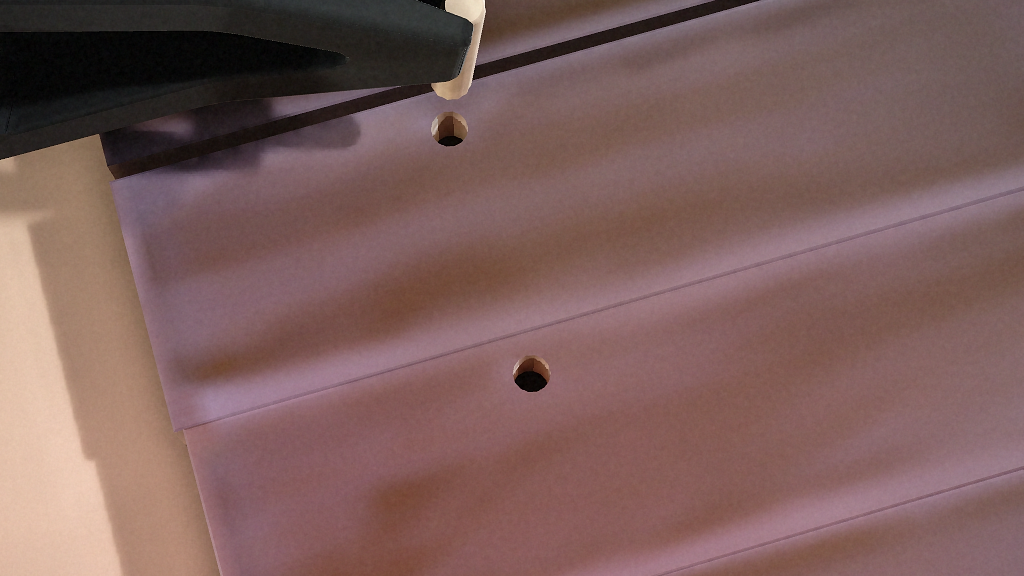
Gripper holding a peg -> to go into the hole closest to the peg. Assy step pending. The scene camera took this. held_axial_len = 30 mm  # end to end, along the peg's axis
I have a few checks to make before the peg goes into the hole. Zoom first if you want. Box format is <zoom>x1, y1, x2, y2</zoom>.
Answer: <zoom>380, 20, 540, 180</zoom>
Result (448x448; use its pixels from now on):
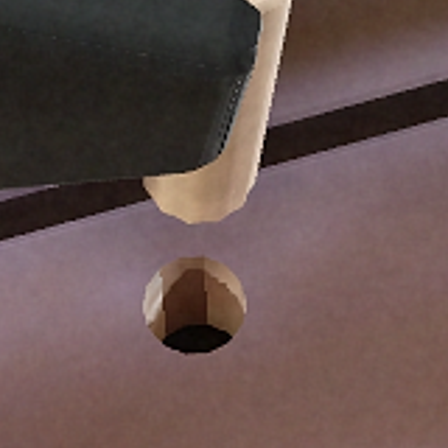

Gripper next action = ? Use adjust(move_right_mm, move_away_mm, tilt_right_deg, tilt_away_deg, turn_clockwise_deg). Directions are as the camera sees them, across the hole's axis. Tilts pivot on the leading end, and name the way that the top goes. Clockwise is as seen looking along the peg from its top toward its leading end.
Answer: adjust(-0.6, 0.0, -4, 0, 0)
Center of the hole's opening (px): [194, 305]
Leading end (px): [197, 174]
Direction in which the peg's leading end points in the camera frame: [-0.08, 0.23, 0.97]
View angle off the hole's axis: 17.1 degrees

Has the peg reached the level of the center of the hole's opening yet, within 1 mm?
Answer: No
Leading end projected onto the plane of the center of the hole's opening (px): [205, 304]
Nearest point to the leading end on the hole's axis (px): [186, 175]
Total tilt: 4.2 degrees
